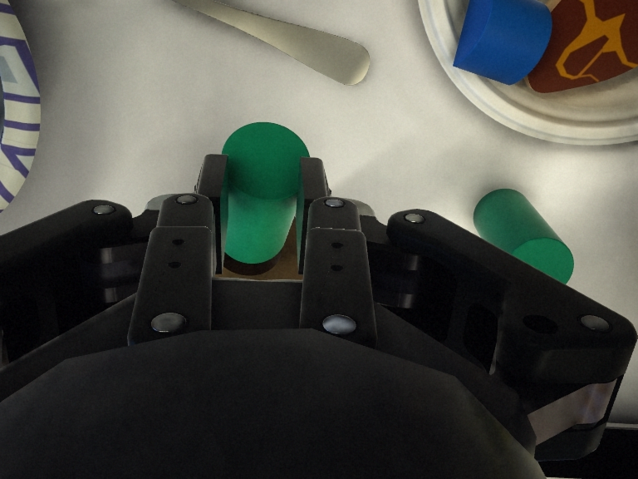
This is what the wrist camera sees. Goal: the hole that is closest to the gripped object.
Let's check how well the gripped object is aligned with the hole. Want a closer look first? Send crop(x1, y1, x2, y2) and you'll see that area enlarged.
crop(140, 70, 400, 330)
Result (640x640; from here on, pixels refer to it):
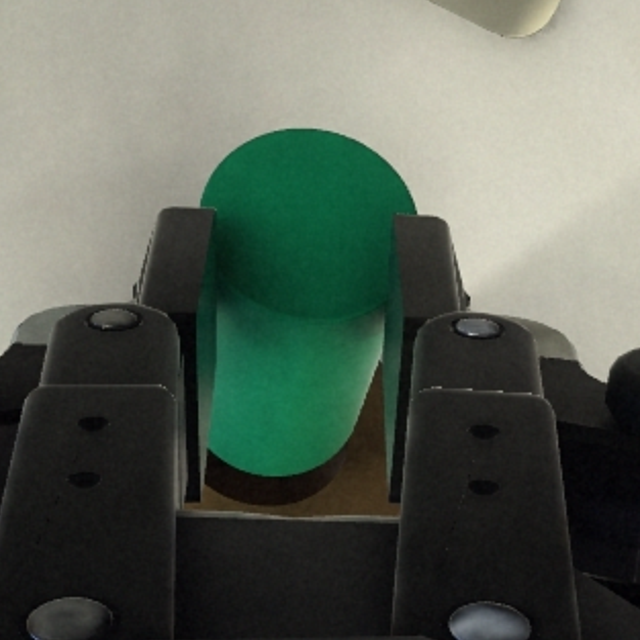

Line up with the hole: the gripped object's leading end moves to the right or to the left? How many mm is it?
0.3 mm left

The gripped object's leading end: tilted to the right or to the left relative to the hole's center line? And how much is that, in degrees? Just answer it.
1 degree right

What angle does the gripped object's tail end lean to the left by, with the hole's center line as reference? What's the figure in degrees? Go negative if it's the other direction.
1

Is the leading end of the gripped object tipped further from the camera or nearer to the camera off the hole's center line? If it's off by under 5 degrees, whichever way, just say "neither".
Further

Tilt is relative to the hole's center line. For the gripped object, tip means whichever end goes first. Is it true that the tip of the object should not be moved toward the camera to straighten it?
No

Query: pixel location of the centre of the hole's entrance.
(262, 430)

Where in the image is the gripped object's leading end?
(273, 395)

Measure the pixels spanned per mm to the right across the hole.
6.0

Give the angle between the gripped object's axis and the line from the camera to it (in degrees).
23

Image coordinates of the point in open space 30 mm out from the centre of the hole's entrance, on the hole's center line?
(290, 324)

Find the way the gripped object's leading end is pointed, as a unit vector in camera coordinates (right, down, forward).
[-0.18, 0.36, 0.91]

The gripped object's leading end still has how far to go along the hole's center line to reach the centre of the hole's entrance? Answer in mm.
10.2 mm

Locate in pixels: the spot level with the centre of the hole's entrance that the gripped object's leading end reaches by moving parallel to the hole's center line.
(264, 429)

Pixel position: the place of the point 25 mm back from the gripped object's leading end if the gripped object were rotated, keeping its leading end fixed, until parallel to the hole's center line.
(298, 301)

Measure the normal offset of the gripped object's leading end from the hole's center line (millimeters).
0.5
